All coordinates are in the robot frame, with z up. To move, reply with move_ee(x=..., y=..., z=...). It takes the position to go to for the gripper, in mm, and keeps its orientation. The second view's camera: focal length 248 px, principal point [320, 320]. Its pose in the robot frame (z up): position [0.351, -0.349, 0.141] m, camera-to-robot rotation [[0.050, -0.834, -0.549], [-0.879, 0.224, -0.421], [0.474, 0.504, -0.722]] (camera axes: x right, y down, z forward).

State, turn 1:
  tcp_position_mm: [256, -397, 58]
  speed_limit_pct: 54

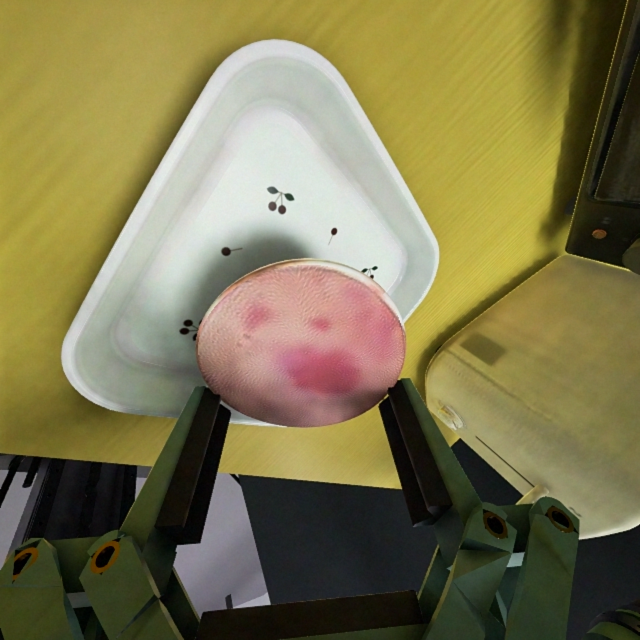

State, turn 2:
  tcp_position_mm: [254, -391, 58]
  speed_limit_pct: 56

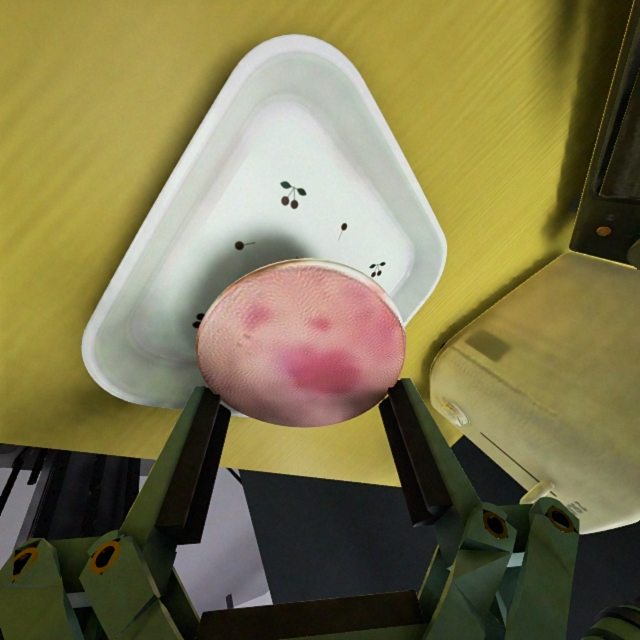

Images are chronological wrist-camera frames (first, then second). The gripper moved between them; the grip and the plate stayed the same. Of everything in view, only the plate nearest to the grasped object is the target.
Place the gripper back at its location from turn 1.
move_ee(x=256, y=-397, z=58)
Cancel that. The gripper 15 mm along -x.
move_ee(x=239, y=-391, z=58)
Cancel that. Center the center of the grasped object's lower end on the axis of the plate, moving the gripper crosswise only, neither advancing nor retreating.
move_ee(x=262, y=-408, z=58)
